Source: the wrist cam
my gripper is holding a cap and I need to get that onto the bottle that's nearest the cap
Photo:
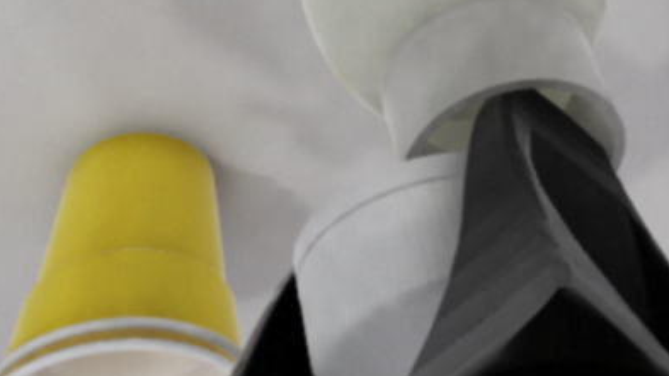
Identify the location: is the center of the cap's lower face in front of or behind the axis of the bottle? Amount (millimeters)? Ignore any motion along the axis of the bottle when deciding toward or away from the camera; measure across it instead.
Behind, 6.8 mm
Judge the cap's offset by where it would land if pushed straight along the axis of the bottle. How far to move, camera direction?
6.8 mm toward the camera.
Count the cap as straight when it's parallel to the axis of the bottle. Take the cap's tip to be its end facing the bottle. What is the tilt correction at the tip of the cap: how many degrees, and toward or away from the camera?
6° away from the camera
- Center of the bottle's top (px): [515, 165]
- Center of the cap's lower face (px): [426, 237]
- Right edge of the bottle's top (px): [626, 134]
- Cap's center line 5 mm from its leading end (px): [434, 267]
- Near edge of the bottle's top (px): [497, 84]
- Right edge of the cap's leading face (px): [552, 198]
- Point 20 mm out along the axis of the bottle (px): [554, 281]
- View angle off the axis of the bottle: 50°
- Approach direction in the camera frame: [-0.18, -0.58, 0.80]
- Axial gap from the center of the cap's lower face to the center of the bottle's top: 2.9 mm
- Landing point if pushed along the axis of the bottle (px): [423, 222]
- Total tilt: 6°
